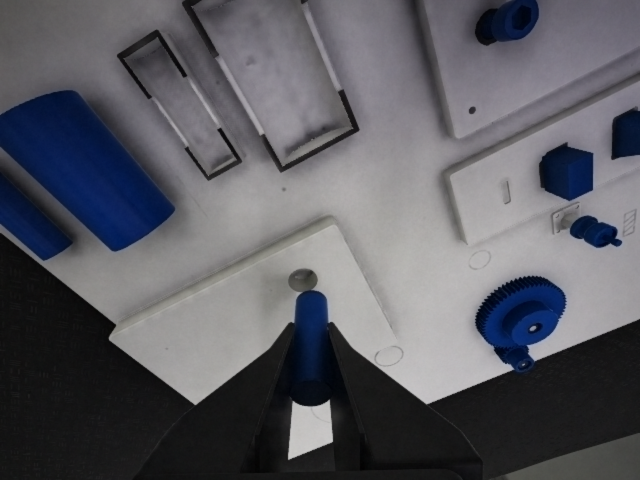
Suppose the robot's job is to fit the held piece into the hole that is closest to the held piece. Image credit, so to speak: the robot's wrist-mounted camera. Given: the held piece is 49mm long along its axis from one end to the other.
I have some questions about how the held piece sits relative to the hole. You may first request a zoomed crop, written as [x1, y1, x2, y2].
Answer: [200, 230, 380, 410]
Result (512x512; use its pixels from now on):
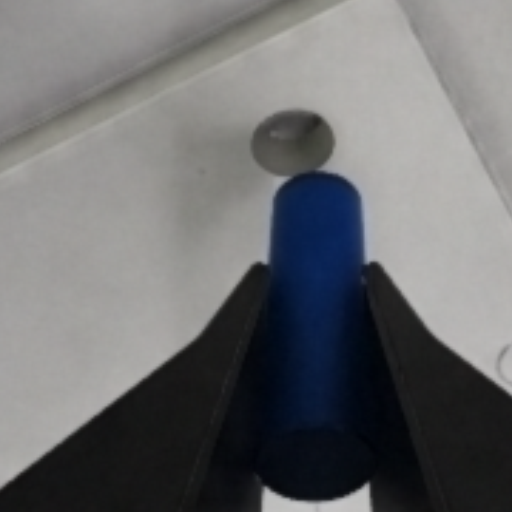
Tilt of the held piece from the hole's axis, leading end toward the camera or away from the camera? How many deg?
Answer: away, 0.6 deg
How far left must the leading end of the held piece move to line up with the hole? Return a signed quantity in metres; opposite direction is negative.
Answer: 0.003
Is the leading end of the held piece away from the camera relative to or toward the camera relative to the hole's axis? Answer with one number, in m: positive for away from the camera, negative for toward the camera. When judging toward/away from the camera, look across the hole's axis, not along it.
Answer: -0.002
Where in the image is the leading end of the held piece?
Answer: (317, 205)
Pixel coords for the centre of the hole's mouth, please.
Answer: (293, 144)
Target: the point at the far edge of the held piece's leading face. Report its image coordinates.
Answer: (321, 239)
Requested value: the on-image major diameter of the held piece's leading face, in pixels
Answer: 90 px
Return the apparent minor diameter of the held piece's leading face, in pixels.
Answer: 69 px
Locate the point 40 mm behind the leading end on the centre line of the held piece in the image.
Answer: (317, 401)
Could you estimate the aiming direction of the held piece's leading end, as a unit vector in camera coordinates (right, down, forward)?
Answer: [-0.03, -0.48, 0.88]
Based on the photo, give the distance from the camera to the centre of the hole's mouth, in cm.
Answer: 16.9 cm
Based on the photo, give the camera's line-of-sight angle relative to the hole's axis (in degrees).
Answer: 36.8 deg
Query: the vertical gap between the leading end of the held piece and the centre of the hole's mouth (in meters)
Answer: 0.021 m
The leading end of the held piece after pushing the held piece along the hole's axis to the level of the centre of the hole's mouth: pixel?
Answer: (307, 134)
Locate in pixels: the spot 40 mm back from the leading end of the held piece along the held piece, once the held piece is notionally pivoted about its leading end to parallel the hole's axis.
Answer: (345, 400)
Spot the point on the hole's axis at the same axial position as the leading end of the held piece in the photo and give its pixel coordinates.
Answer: (301, 216)
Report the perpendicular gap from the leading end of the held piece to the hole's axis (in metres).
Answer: 0.004 m
